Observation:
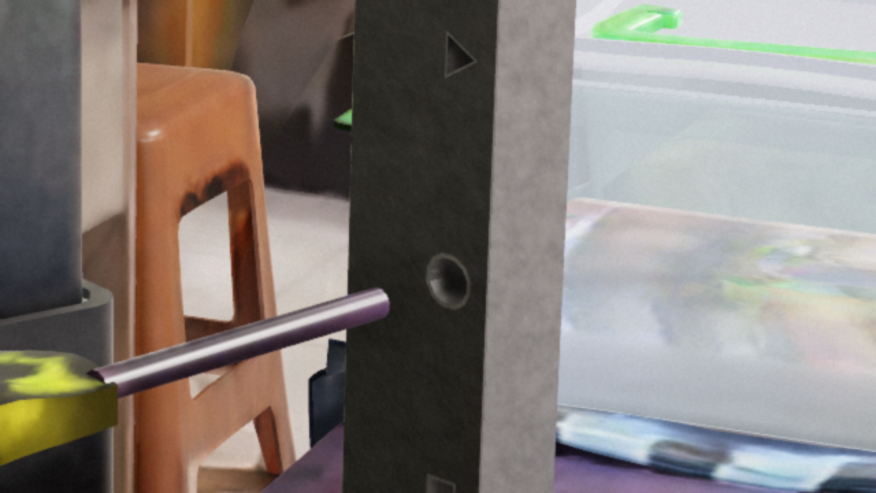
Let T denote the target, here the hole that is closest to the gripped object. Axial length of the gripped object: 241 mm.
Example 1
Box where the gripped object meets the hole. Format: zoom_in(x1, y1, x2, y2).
zoom_in(290, 150, 510, 370)
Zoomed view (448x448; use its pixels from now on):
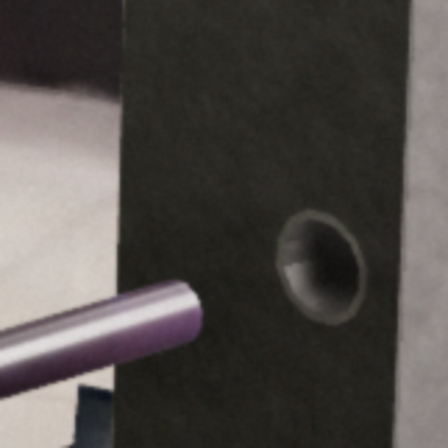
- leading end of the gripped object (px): [179, 311]
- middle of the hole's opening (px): [321, 267]
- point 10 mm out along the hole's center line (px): [266, 284]
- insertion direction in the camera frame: [0.66, -0.19, 0.72]
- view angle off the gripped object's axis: 45°
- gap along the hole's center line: 18 mm
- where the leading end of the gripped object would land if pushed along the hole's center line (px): [279, 280]

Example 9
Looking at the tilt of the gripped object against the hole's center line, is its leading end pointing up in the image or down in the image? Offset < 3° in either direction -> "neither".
neither

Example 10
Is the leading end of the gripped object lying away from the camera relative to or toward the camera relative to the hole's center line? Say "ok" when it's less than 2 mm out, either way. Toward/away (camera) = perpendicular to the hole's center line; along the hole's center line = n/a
away

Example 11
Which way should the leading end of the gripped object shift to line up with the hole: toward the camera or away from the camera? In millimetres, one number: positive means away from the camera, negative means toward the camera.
-7
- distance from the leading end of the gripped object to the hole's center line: 7 mm
